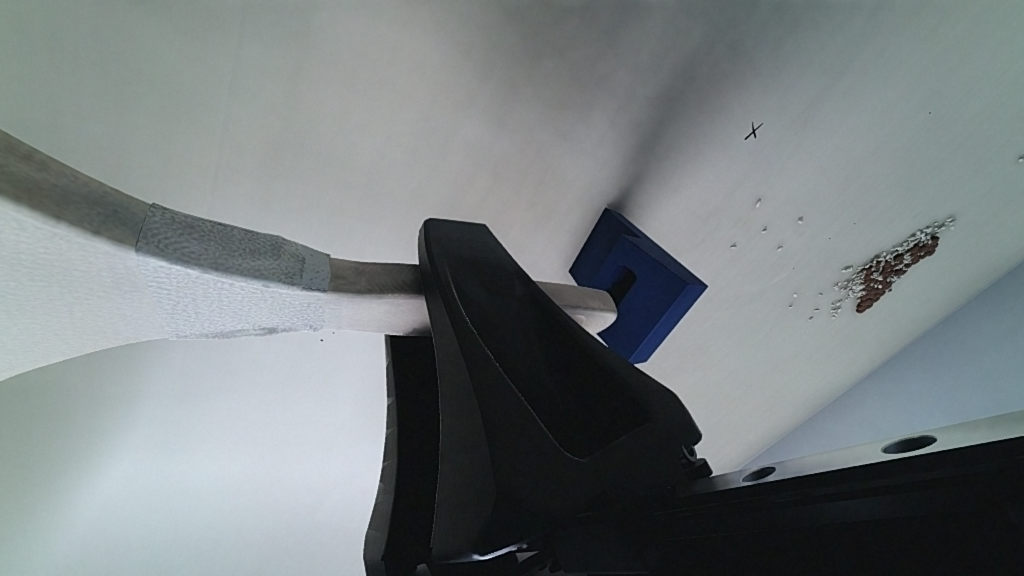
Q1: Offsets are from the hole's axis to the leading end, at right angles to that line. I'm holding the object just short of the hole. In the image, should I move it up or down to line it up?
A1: up
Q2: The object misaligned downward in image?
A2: Yes
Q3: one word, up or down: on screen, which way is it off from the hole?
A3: down
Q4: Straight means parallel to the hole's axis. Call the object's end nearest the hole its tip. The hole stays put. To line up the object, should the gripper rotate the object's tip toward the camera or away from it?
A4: Rotate the tip 3° away from the camera.
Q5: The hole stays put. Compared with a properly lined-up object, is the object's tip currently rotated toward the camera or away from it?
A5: The tip is rotated 3° toward the camera.
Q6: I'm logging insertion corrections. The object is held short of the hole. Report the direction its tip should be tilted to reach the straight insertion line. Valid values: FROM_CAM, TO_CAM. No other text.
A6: FROM_CAM
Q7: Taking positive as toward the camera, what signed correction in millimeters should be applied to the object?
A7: -4 mm
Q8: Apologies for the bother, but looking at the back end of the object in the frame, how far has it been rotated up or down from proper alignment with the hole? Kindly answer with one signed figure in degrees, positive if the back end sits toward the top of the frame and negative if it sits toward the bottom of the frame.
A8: +5°
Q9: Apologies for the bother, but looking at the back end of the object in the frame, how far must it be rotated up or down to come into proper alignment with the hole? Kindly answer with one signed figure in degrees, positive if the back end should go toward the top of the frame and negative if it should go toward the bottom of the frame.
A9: -5°
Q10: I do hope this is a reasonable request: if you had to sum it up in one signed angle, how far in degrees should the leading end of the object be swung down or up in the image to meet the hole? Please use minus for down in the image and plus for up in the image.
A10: +5°
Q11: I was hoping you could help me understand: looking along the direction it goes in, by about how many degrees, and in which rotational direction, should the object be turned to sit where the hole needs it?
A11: 20° counterclockwise
